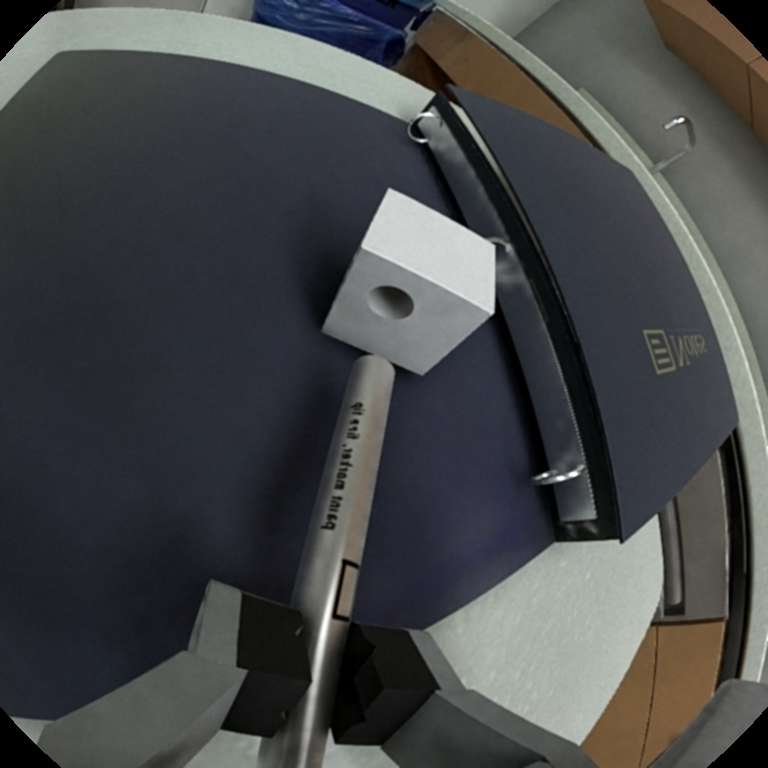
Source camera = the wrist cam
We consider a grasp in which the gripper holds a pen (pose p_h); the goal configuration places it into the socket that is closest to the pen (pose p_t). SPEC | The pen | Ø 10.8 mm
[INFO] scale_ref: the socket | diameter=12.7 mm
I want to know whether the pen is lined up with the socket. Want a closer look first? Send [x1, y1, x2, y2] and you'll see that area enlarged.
[280, 240, 540, 500]
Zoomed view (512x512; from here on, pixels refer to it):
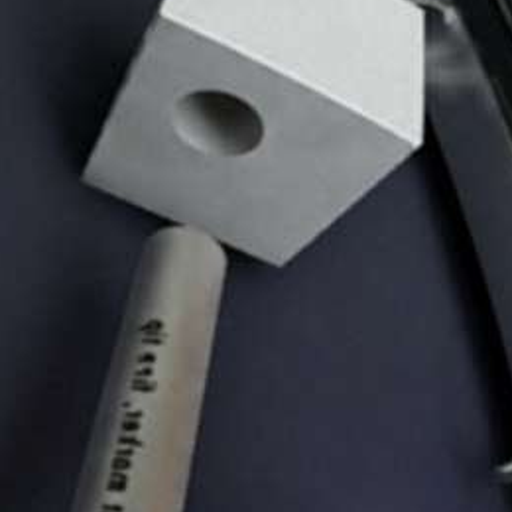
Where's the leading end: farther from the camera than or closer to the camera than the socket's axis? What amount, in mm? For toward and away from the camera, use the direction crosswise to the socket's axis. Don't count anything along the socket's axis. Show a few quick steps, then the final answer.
Leading end at (185, 252), socket at (217, 124)
Gap along the axis ≈ 16.2 mm
Pushed straight in, it lands at (212, 159)
Its miss has a component of 35.2 px farther from the camera
Scale that way ≈ 4.72 px/mm
Offset = 35.2 / 4.72 = 7.5 mm
So: farther, 7.5 mm
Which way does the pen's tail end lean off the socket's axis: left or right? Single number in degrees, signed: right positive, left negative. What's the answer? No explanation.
2
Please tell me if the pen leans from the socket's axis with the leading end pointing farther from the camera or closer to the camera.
farther
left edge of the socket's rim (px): (171, 111)
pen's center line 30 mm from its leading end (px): (138, 458)
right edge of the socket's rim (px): (262, 138)
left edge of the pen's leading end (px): (145, 242)
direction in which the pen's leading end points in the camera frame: [0.14, -0.73, 0.66]
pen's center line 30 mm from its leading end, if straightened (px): (122, 474)
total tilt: 13°
